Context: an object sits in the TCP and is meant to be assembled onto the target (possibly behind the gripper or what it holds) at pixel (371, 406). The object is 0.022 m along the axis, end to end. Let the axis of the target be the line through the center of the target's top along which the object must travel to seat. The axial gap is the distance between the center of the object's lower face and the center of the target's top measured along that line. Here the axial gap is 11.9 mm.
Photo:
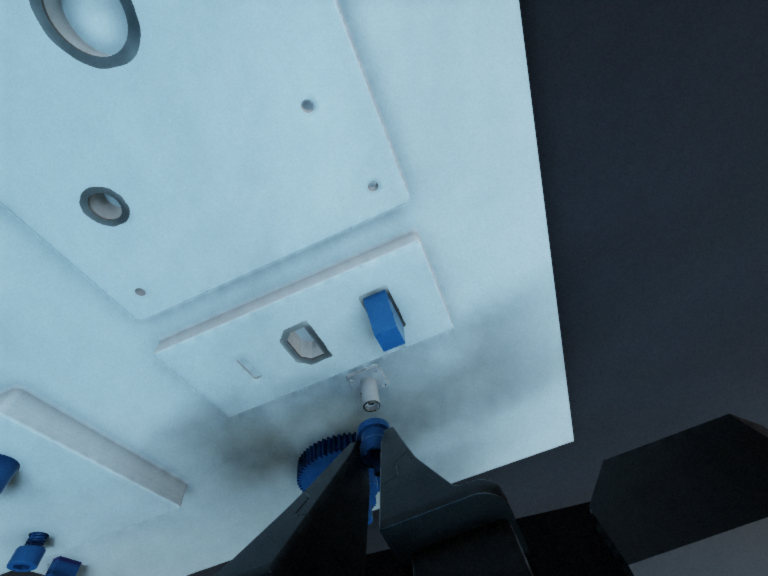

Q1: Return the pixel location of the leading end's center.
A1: (373, 428)
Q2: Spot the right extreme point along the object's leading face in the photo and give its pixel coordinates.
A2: (389, 425)
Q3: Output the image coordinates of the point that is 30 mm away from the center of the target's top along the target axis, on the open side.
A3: (380, 468)
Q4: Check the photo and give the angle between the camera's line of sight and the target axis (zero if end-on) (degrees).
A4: 54
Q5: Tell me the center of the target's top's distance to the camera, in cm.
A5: 18.0 cm
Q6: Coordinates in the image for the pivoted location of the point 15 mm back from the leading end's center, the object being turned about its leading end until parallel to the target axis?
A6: (377, 460)
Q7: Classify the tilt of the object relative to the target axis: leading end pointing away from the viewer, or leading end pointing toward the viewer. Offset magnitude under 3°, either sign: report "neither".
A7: Away
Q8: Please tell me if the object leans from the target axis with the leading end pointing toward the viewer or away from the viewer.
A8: Away
